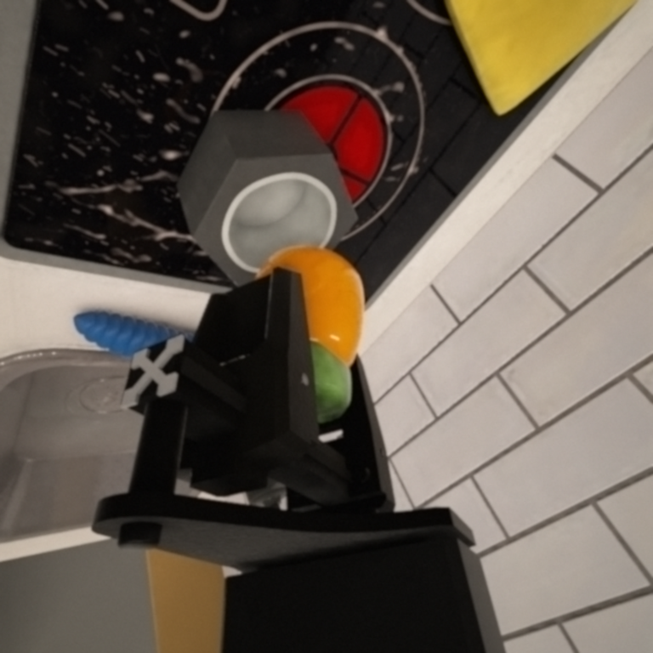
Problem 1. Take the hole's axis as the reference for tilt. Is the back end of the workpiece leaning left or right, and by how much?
Left, 28.5°

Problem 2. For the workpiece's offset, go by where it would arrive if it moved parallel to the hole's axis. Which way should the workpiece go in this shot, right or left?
It should go left.

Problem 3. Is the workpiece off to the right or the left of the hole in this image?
The right

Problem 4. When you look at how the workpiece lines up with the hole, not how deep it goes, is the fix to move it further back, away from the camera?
No

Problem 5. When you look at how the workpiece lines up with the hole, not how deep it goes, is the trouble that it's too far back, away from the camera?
Yes
